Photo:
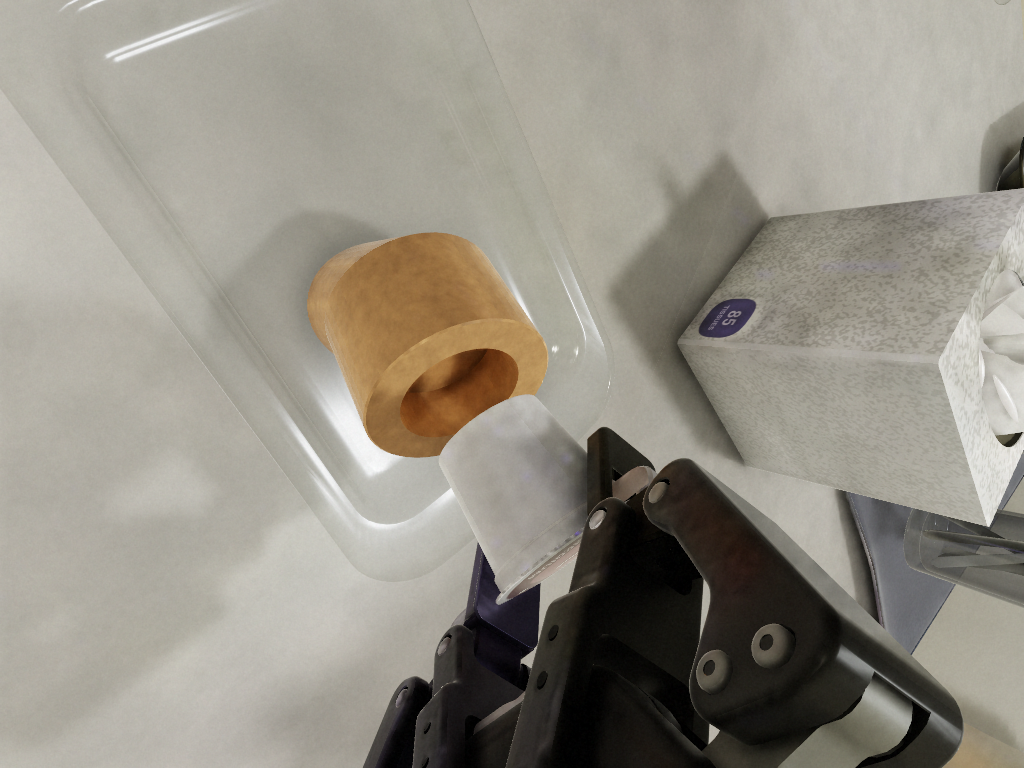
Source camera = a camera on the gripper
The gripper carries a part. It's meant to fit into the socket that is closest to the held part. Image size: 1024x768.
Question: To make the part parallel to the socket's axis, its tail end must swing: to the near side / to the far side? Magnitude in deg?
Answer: near side, 12 degrees
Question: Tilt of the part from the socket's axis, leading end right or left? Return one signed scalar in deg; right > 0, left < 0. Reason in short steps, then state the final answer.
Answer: Leading end at [488, 431]
30 mm back along its center line: [544, 512]
If it were straight, that would be at [533, 512]
The difference has a component of 10.4 px right
At about 3.5 px/mm, that's 10.4 / 3.5 = 3.0 mm
Its tail end leans asin(3.0 / 30) = 6° that way, so its leading end points left
Answer: -6
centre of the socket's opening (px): [461, 395]
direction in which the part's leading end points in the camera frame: [-0.55, -0.76, 0.35]
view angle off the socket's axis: 55 degrees
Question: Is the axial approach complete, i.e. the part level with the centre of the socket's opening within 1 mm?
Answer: no
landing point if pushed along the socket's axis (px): [466, 391]
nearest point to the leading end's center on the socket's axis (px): [482, 435]
